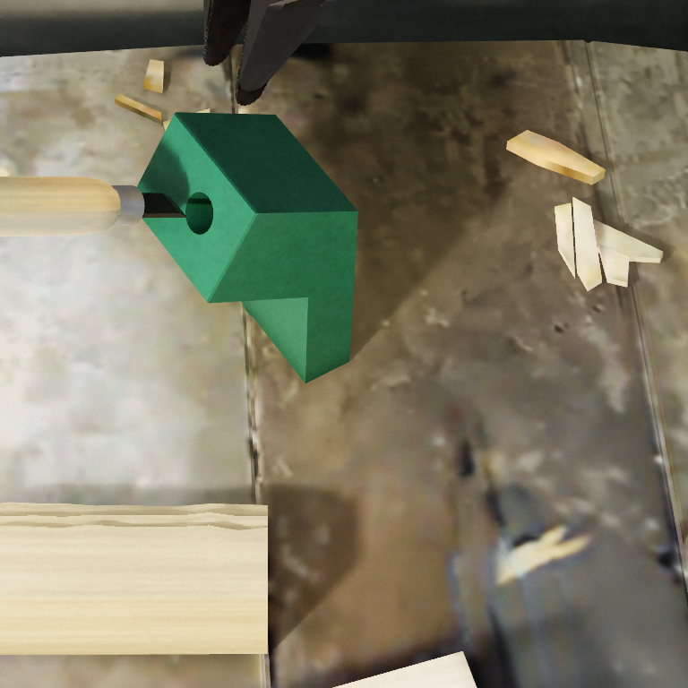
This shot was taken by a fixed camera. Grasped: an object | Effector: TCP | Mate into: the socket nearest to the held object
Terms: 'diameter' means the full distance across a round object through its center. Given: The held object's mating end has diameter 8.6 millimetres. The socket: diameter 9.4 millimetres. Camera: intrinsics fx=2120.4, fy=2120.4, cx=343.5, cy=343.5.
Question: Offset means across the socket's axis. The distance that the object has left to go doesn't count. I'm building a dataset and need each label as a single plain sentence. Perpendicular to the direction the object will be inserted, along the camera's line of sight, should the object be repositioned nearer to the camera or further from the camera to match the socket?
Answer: It should be repositioned nearer to the camera.
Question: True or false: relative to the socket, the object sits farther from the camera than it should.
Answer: True
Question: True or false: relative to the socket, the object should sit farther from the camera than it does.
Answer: False
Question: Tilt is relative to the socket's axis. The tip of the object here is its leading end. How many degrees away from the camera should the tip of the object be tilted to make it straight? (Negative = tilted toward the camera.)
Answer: -2°
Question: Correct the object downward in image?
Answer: Yes
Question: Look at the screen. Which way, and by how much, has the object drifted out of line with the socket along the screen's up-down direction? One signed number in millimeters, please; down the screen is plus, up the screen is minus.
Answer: -1.6 mm
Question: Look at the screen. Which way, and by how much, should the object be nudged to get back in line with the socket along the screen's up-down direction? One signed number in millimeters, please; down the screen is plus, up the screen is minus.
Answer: +1.6 mm
